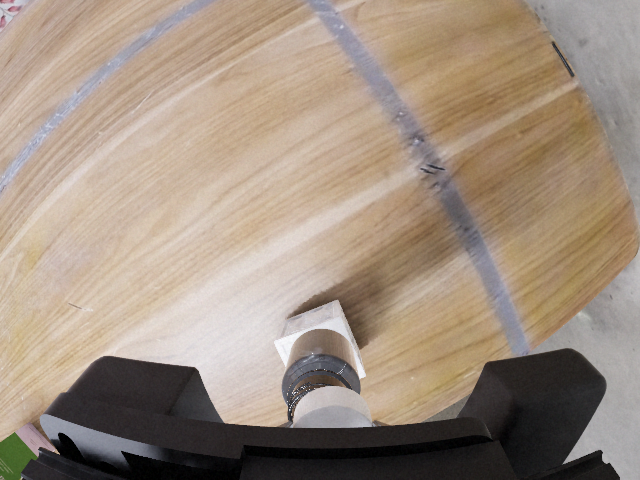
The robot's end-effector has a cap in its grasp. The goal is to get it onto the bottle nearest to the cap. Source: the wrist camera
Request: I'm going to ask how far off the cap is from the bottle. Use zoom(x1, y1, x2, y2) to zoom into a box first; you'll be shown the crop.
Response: zoom(220, 300, 400, 480)
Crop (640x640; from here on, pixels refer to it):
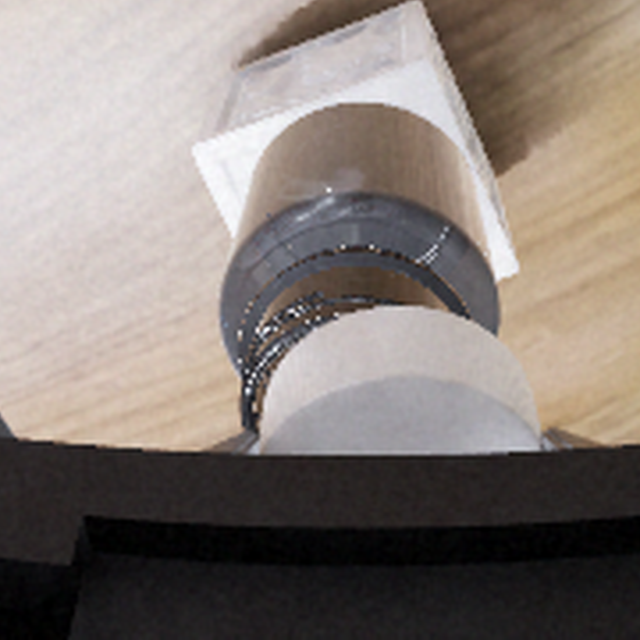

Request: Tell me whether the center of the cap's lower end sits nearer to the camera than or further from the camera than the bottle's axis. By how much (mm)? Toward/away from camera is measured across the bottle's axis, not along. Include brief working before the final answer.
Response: Leading end at [399, 420], bottle at [355, 416]
Gap along the axis ≈ 4.2 mm
Pushed straight on, it lands at [398, 404]
Its miss has a component of 11.8 px nearer to the camera
Scale that way ≈ 5.68 px/mm
Offset = 11.8 / 5.68 = 2.1 mm
Answer: 2.1 mm nearer

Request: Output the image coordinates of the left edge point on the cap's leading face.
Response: [263, 419]

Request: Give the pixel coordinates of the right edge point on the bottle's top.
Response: [474, 414]

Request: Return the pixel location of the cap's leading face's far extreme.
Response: [397, 522]

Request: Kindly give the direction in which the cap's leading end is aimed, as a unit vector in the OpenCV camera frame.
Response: [0.01, -0.04, 1.00]
